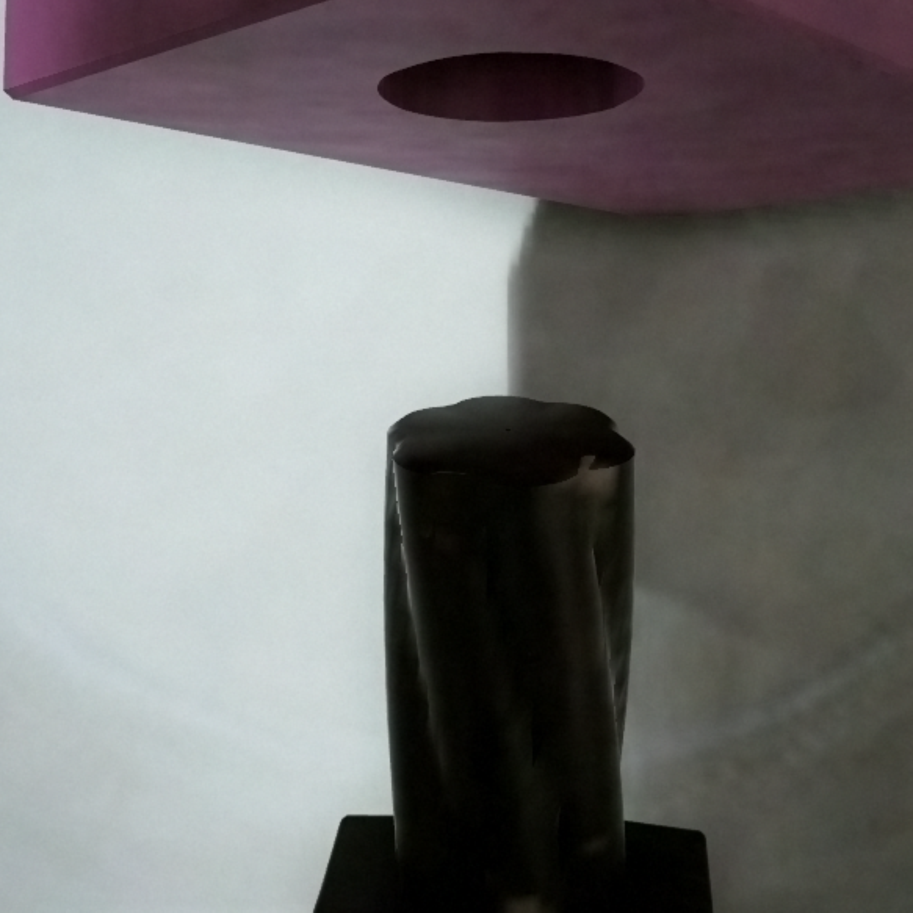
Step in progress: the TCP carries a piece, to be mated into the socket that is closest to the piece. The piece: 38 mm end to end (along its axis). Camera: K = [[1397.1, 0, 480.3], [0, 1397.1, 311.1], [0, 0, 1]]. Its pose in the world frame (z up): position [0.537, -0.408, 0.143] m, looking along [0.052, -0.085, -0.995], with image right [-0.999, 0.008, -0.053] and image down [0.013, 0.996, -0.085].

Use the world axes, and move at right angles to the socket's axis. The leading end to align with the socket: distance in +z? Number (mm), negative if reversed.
-2
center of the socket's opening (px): (509, 90)
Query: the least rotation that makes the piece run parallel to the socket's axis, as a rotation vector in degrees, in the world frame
[18, 0, 0]
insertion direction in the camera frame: [0.00, -1.00, 0.08]
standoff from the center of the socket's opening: 21 mm
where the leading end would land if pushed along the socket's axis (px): (506, 81)
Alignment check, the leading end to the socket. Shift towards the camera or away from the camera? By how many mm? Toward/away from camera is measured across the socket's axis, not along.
2 mm away
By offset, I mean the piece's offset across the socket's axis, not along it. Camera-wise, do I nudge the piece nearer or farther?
farther
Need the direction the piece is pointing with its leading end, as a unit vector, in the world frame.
[-0.01, -0.95, 0.30]
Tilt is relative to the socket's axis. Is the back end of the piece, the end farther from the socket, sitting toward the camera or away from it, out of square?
Away from it
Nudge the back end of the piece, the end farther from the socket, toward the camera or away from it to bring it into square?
Toward the camera
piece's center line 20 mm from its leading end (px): (510, 736)
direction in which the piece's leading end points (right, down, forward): [-0.01, -0.97, -0.22]
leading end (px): (507, 430)
